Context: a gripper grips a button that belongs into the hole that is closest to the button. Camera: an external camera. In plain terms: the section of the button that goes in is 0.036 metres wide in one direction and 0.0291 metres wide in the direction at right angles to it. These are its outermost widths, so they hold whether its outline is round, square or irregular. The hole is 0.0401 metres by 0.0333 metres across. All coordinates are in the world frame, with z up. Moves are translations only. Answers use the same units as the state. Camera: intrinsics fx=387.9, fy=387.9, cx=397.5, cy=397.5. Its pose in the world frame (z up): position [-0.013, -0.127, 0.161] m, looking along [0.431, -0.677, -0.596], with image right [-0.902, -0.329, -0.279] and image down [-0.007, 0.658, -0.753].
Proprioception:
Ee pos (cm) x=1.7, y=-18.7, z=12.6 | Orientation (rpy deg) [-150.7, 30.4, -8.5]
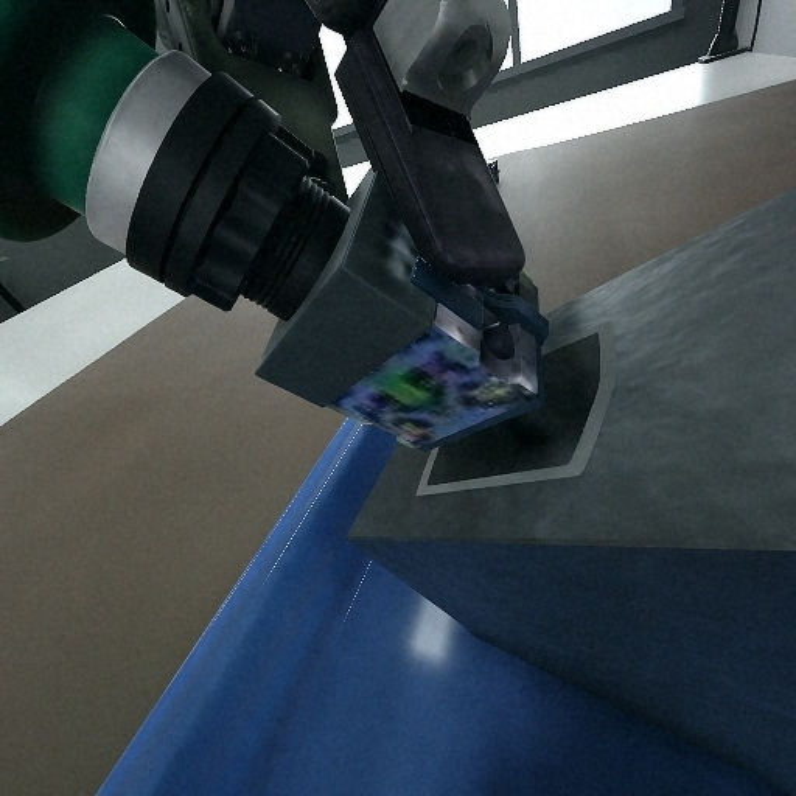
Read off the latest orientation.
[-150.7, 30.4, -8.5]
